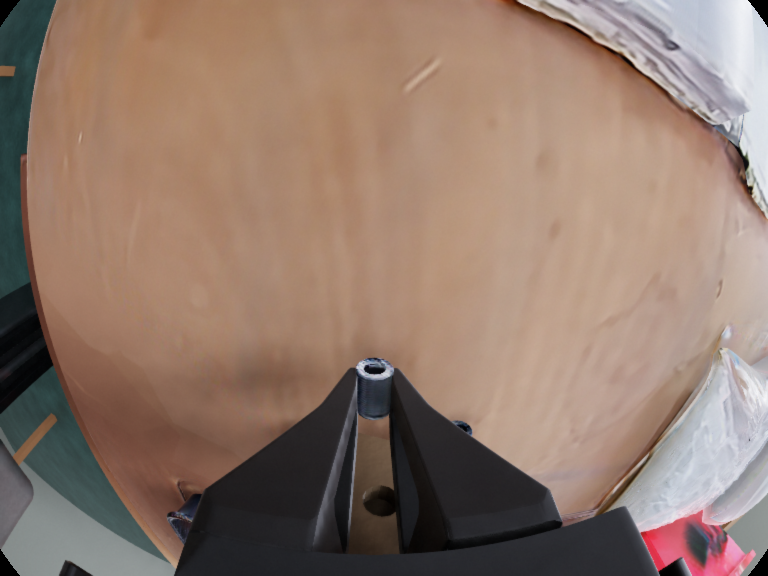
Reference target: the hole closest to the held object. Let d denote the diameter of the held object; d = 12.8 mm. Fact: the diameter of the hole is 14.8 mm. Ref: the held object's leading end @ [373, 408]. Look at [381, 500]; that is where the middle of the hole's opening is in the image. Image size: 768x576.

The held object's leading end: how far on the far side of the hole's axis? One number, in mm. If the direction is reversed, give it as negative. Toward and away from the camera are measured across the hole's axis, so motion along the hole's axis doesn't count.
17.9
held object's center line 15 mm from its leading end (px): [374, 376]
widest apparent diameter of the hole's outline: 39 px
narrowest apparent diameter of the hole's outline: 30 px
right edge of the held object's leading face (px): [391, 411]
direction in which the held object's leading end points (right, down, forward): [-0.03, 0.93, 0.36]
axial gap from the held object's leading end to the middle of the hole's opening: 32.1 mm
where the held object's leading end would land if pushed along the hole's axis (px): [364, 461]
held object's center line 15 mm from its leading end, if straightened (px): [379, 376]
